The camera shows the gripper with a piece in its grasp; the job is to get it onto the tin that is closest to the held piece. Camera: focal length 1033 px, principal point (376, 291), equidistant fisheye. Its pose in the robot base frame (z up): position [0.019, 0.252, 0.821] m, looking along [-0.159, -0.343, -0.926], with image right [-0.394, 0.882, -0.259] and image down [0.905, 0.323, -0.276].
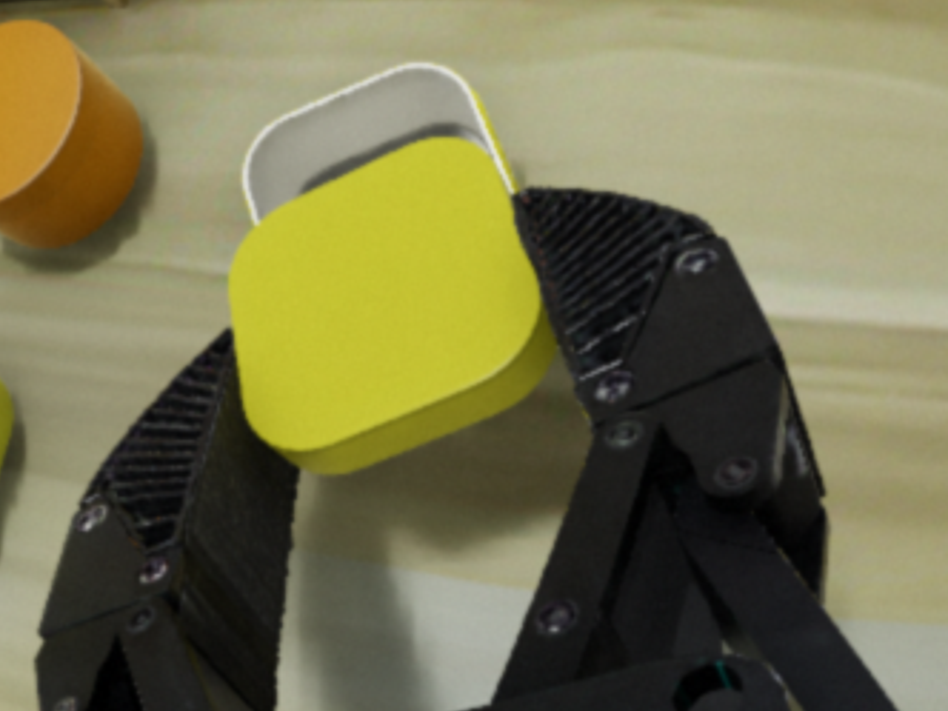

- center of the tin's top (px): (375, 193)
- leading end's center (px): (395, 314)
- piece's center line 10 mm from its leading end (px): (372, 285)
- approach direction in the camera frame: [0.26, 0.28, 0.93]
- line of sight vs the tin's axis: 26°
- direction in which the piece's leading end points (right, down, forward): [0.42, 0.51, 0.75]
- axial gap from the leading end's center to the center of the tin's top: 15.1 mm
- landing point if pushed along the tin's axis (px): (414, 334)
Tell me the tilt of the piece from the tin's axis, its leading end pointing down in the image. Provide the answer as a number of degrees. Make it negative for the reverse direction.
+16
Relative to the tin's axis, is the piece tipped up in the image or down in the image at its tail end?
up
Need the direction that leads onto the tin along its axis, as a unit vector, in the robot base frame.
[0.00, 0.00, -1.00]
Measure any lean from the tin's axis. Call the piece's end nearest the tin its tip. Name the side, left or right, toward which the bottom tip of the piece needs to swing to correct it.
left
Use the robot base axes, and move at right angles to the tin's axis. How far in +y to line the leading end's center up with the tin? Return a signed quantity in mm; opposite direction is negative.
-19.5
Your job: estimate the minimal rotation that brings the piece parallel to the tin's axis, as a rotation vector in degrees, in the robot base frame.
[-16, 10, 0]
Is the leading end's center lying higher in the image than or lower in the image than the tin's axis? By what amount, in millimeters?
30.2 mm lower
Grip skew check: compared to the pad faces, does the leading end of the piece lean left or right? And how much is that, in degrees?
0°
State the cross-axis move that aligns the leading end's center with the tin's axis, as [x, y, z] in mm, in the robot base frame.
[-24.3, -19.5, 0.0]
